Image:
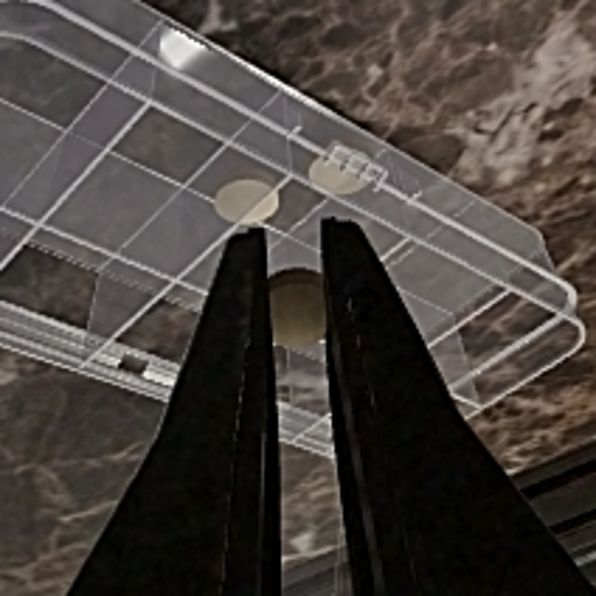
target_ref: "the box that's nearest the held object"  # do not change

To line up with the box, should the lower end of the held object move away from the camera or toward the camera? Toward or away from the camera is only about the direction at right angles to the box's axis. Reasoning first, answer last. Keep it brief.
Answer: Leading end at (295, 292), box at (292, 258)
Gap along the axis ≈ 8.7 mm
Pushed straight in, it lands at (291, 241)
Its miss has a component of 17.6 px toward the camera
Scale that way ≈ 3.94 px/mm
Offset = 17.6 / 3.94 = 4.5 mm
Answer: away
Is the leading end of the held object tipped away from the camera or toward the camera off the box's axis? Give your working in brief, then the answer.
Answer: Leading end at (295, 292)
10 mm back along its center line: (299, 350)
If it were straight, that would be at (300, 361)
The difference has a component of 8.9 px toward the camera
At about 4.13 px/mm, that's 8.9 / 4.13 = 2.2 mm
Its back end leans asin(2.2 / 10) = 13° that way, so its leading end points away from the camera
Answer: away
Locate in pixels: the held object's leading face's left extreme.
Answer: (255, 295)
